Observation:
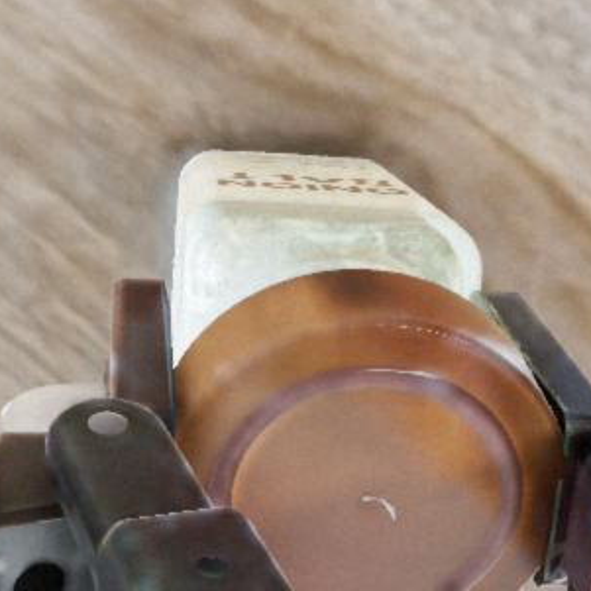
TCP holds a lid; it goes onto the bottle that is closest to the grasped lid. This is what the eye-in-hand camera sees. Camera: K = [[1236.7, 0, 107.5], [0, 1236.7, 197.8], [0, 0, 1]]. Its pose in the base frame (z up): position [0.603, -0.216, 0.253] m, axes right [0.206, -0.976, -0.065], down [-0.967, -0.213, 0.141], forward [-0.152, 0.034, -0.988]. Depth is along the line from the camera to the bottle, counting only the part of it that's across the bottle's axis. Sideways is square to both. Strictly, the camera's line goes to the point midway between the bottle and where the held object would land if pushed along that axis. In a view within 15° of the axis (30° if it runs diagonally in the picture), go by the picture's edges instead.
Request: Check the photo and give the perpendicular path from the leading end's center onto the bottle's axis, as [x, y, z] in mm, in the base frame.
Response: [0.7, 0.0, 0.0]
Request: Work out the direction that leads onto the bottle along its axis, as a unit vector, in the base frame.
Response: [0.00, 0.00, -1.00]
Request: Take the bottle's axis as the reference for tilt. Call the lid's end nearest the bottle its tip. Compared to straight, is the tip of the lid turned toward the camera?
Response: Yes
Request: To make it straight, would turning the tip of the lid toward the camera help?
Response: No
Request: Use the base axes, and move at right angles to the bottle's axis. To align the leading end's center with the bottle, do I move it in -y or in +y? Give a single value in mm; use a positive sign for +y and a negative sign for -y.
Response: 0.0
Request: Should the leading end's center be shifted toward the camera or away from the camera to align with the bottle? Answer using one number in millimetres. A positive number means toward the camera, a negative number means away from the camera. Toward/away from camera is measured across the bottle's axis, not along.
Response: 0.6
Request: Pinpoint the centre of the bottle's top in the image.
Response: (338, 410)
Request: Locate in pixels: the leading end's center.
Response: (346, 438)
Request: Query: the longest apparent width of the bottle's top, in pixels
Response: 311
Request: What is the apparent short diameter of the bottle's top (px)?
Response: 296
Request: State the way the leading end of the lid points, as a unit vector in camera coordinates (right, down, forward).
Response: [0.01, -0.39, 0.92]
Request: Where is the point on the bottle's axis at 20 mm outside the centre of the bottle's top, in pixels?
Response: (360, 468)
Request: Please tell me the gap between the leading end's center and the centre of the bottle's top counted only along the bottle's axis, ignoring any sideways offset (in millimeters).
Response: 8.6
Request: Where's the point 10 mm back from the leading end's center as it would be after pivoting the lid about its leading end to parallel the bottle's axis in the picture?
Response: (357, 469)
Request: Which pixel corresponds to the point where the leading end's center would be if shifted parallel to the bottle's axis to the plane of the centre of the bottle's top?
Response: (337, 415)
